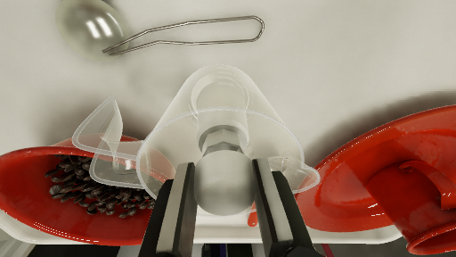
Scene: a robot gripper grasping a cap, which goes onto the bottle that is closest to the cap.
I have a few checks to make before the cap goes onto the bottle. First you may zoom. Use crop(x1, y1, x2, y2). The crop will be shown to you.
crop(140, 100, 280, 240)
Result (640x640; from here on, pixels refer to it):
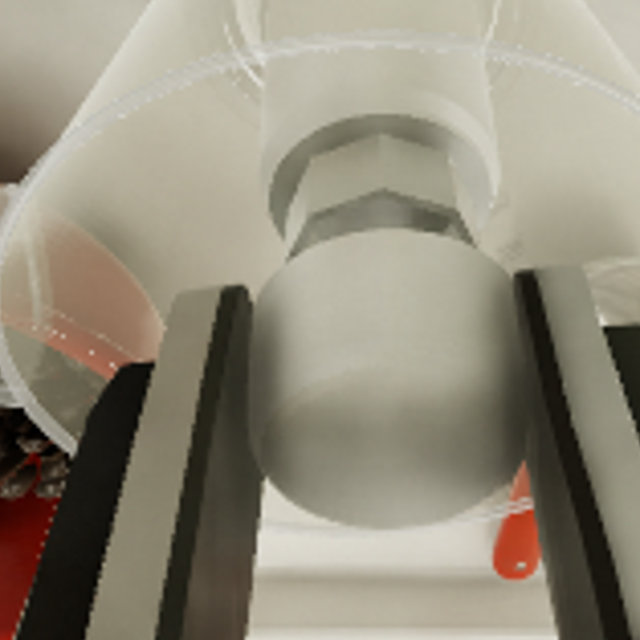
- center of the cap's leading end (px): (389, 337)
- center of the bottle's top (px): (384, 264)
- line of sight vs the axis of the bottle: 47 degrees
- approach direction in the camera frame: [-0.06, -0.60, 0.80]
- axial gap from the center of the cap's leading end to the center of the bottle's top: 14.2 mm
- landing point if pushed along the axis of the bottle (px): (384, 248)
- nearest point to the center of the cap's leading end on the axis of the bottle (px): (388, 353)
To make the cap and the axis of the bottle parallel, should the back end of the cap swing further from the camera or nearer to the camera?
further
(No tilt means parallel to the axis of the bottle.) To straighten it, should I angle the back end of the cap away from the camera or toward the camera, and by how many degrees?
Away from the camera, 4 degrees
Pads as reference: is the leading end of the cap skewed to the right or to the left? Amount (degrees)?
0 degrees
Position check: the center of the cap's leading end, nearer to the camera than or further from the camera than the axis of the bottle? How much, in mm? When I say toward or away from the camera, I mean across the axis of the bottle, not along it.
3.0 mm nearer
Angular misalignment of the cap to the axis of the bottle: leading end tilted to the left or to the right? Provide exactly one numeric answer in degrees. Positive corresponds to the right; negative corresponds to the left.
1
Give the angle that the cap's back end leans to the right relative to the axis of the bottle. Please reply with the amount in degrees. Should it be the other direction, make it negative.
-1
